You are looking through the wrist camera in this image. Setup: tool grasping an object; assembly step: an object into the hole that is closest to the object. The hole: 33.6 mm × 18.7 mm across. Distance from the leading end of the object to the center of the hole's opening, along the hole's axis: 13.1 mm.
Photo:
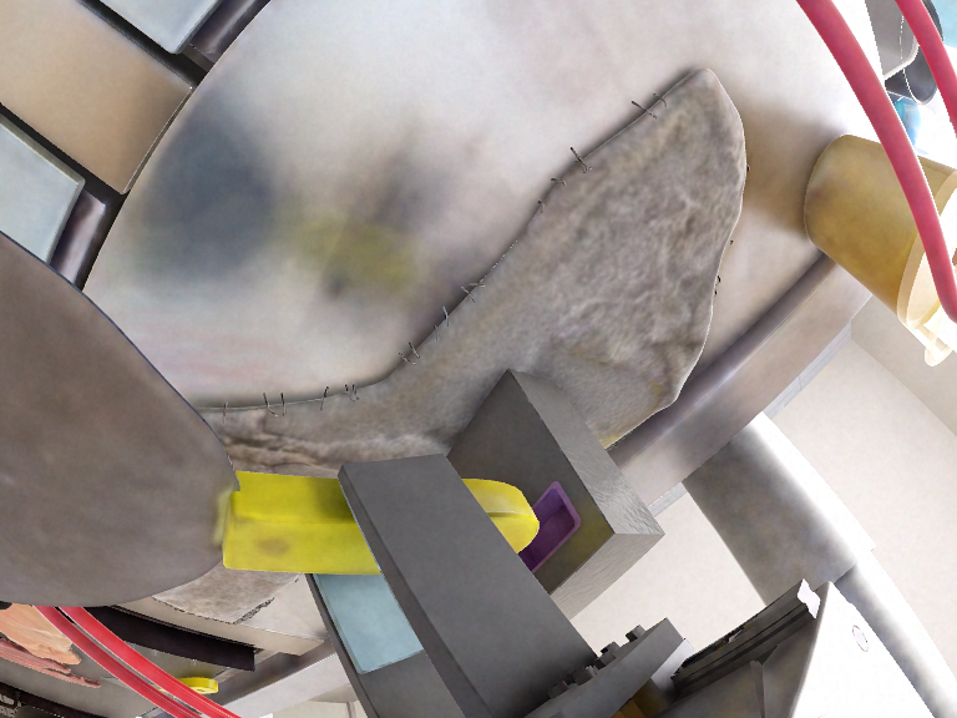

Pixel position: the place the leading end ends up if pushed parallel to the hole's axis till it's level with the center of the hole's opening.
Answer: (551, 528)
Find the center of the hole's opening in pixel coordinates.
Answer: (538, 534)
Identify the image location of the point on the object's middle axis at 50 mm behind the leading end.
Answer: (388, 529)
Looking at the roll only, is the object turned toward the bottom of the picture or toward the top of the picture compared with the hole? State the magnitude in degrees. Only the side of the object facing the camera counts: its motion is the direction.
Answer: down, 1.3°
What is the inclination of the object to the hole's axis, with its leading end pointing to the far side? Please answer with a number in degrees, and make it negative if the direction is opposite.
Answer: 0.8
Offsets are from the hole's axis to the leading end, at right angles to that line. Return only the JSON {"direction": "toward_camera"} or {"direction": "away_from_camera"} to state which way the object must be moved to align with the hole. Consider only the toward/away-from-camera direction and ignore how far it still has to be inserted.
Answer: {"direction": "away_from_camera"}
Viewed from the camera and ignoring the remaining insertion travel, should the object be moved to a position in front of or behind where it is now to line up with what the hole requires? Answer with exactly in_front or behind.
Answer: behind
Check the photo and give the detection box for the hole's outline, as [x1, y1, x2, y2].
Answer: [504, 485, 577, 579]
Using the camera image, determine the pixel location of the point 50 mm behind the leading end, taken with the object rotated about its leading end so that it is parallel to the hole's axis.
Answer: (389, 510)
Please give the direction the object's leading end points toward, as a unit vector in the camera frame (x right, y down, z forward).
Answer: [0.80, 0.19, 0.57]
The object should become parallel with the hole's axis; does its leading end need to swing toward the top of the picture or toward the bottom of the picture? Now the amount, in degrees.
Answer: down, 6.2°
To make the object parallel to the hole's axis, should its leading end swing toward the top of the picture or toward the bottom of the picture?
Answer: down
